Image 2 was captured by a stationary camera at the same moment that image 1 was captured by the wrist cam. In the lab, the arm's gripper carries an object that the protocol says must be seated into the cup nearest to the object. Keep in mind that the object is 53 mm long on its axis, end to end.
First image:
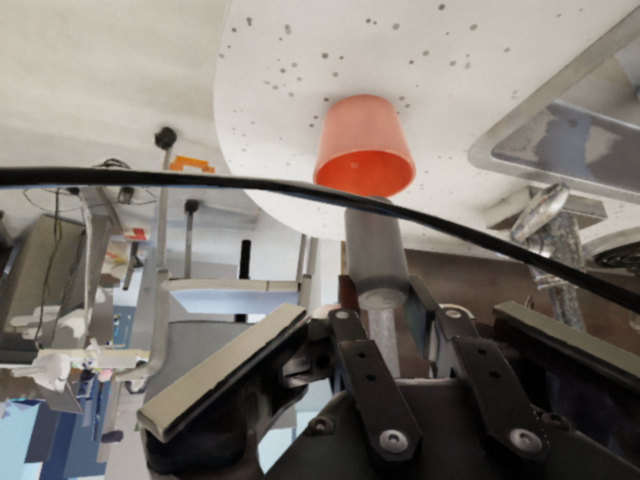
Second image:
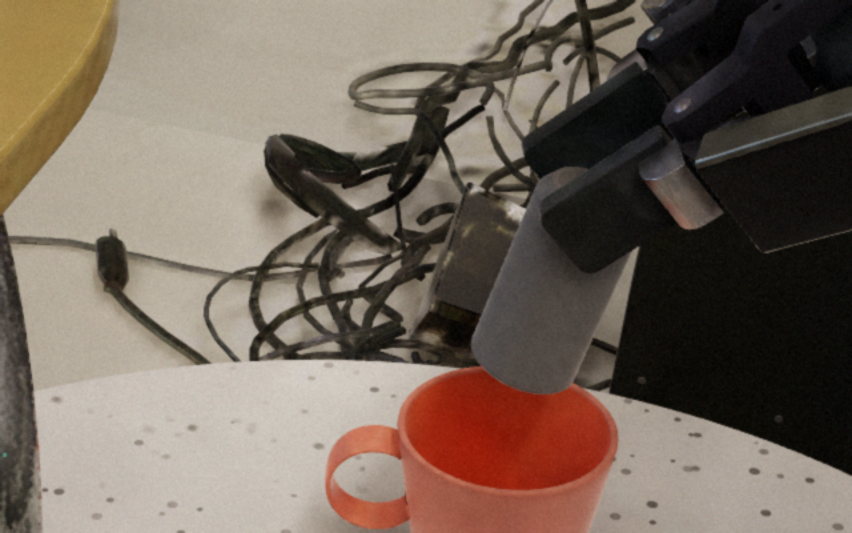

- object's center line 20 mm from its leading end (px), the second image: [547, 302]
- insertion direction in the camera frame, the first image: [-0.01, -0.93, 0.37]
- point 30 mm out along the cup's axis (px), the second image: [518, 329]
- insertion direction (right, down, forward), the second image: [-0.07, 0.85, 0.52]
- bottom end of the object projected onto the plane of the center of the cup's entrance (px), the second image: [513, 431]
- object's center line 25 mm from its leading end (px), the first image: [374, 249]
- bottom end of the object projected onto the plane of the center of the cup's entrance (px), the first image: [367, 178]
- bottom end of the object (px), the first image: [369, 211]
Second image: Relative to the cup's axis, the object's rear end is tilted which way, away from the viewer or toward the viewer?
away
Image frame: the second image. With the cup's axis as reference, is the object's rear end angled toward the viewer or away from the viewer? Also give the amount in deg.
2° away
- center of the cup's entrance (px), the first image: [363, 179]
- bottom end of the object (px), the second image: [519, 365]
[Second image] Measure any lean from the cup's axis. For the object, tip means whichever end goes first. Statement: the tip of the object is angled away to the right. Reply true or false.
false
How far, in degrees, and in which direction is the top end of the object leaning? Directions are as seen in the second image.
15° to the right
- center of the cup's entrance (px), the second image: [508, 426]
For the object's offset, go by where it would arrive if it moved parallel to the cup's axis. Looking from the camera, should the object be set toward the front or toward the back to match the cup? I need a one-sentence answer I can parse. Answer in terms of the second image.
It should be set toward the back.
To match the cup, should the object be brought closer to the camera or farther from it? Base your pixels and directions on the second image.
Farther
